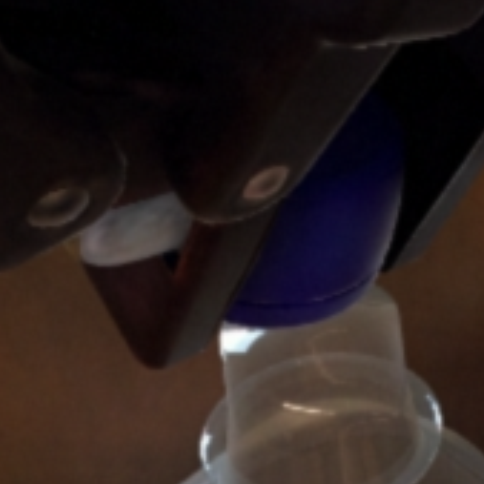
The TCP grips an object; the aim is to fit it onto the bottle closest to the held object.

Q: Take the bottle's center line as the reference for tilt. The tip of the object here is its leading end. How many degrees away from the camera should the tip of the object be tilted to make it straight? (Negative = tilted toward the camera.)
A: -10°
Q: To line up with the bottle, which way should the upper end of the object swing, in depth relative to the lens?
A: Away from the lens
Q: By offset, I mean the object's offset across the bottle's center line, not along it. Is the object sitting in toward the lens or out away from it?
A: out
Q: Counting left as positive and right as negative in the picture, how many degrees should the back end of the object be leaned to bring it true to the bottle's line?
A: 10°
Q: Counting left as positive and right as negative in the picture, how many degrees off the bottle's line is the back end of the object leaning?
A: -10°
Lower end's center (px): (268, 253)
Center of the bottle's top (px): (311, 323)
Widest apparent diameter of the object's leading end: 229 px
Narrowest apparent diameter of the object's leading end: 147 px
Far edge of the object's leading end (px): (264, 185)
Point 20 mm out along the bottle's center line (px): (295, 190)
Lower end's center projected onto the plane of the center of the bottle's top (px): (276, 307)
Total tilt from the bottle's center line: 14 deg
